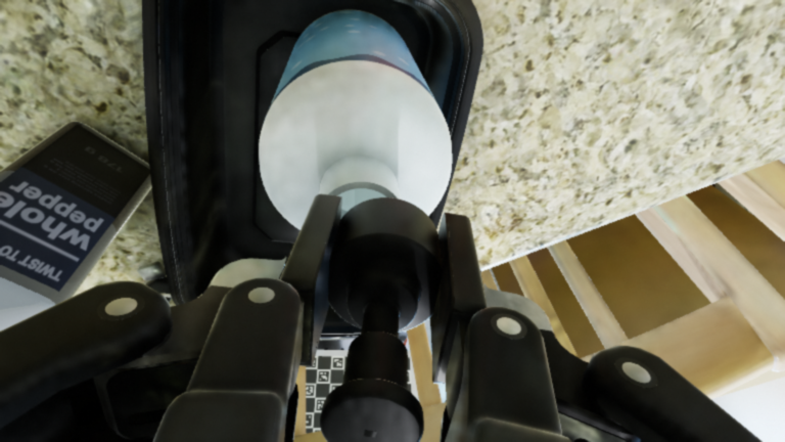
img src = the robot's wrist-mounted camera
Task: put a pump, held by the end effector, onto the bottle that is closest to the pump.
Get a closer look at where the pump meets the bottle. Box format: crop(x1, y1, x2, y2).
crop(170, 42, 570, 442)
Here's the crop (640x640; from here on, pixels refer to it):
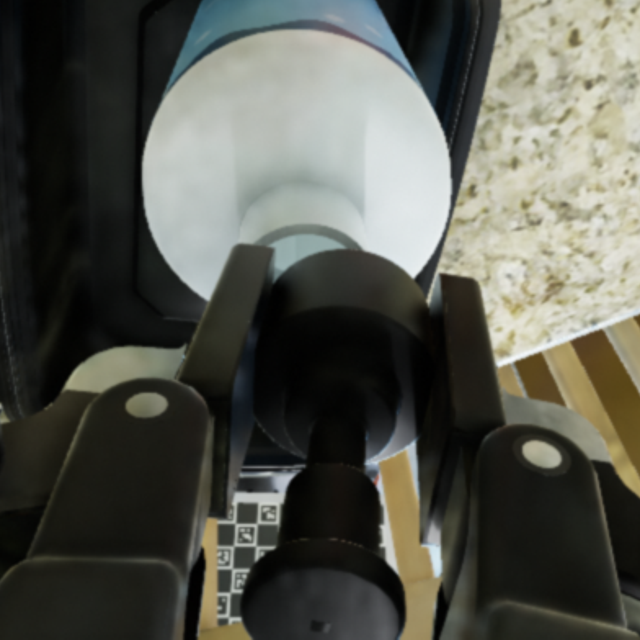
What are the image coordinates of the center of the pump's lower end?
(346, 323)
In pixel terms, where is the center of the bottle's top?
(305, 284)
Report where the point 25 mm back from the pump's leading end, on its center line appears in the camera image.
(338, 419)
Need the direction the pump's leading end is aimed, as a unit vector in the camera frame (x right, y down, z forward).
[0.03, -0.46, 0.89]
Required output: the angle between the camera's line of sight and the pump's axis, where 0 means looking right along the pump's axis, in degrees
31
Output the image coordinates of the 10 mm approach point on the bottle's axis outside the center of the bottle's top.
(307, 319)
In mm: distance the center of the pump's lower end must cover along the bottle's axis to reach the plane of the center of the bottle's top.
8.8 mm
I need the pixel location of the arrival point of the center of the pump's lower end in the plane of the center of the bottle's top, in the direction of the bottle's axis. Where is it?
(342, 292)
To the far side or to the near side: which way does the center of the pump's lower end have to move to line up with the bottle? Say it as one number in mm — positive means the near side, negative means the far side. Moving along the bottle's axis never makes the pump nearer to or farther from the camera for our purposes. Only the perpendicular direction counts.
2.4
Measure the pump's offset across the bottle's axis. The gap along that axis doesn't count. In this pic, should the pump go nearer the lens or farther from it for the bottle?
Nearer
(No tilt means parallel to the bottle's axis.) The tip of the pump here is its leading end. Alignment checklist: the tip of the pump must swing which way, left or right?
left
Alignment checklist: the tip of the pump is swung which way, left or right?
right
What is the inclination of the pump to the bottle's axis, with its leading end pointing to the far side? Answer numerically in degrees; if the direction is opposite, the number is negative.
7
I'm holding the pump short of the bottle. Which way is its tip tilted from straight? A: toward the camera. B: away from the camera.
B
